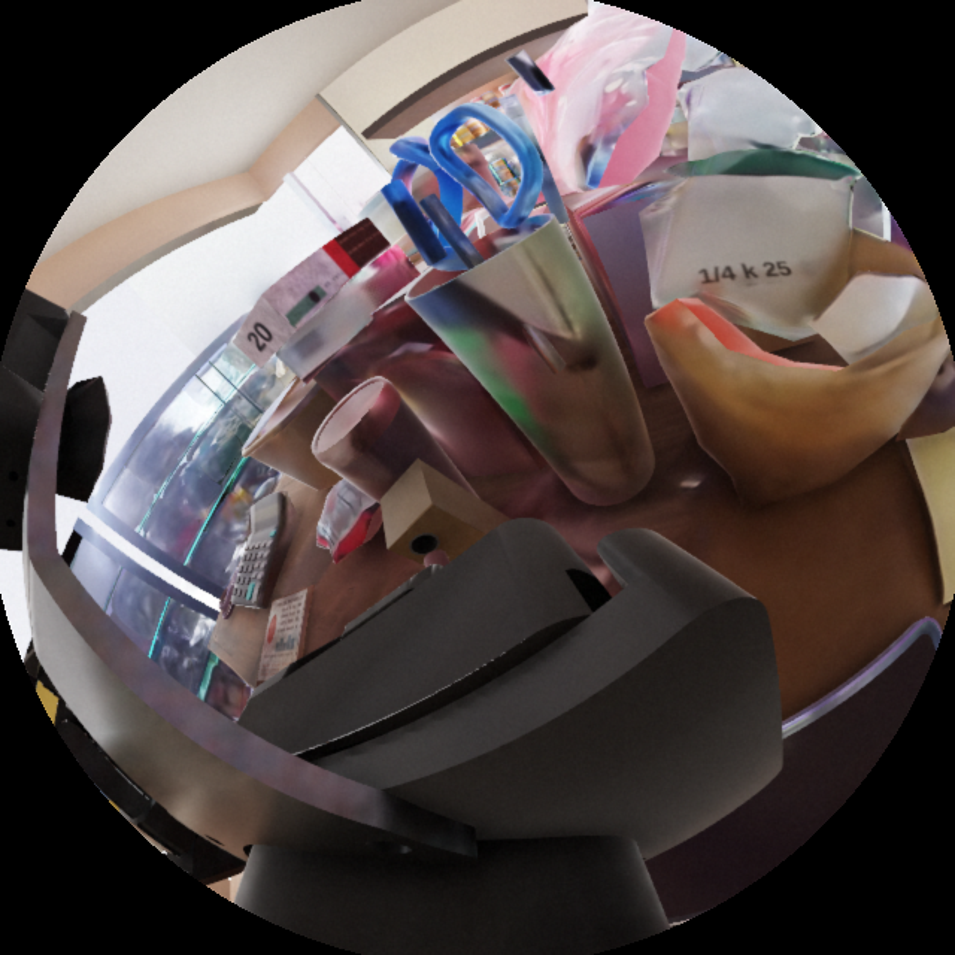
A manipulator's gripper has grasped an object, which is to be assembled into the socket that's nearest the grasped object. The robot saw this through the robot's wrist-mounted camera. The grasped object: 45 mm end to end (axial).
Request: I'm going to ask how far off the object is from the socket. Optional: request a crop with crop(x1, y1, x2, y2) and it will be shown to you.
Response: crop(370, 470, 520, 620)
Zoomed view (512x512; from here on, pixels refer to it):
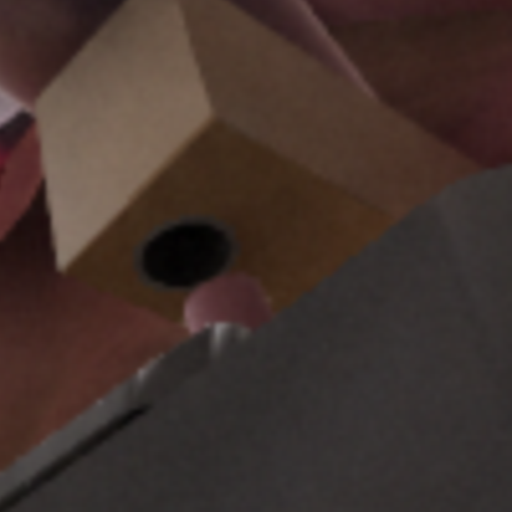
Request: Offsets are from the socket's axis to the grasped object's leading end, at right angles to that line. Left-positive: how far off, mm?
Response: -2.8 mm
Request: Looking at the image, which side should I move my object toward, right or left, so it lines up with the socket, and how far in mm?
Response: Left, 2.8 mm
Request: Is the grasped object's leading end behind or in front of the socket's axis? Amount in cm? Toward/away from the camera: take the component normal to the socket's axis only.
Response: In front, 0.18 cm
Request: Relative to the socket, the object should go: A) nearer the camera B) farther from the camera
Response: B
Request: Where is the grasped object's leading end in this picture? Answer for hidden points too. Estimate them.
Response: (222, 301)
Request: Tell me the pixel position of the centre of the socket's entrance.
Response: (186, 255)
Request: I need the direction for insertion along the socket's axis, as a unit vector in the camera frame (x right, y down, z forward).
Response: [-0.30, -0.57, 0.77]
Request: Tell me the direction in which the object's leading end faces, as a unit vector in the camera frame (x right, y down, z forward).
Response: [-0.41, -0.59, 0.69]
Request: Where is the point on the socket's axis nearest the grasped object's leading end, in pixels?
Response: (203, 317)
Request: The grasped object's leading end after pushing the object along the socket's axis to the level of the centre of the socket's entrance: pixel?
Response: (204, 240)
